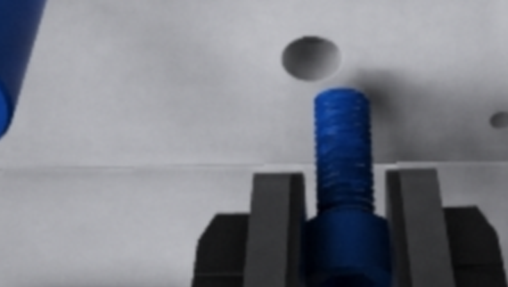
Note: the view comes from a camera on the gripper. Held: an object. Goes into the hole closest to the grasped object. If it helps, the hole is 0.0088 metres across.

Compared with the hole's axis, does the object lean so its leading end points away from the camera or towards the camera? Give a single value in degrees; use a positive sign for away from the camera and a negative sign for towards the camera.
-16.3
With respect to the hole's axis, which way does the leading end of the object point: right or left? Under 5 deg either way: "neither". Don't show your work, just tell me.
neither
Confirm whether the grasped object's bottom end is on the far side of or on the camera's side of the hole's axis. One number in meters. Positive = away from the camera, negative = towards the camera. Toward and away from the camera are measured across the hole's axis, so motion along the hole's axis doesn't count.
0.0042
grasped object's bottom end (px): x=341, y=100
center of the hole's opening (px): x=312, y=59
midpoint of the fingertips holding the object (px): x=347, y=254
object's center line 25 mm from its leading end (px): x=347, y=261
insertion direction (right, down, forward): [0.00, -0.65, 0.76]
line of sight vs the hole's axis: 42.1 deg
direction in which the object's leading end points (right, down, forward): [-0.02, -0.84, 0.55]
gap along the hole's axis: 0.0044 m
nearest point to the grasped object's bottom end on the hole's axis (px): x=312, y=80
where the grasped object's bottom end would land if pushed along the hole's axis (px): x=341, y=80
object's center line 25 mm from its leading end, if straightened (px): x=344, y=233
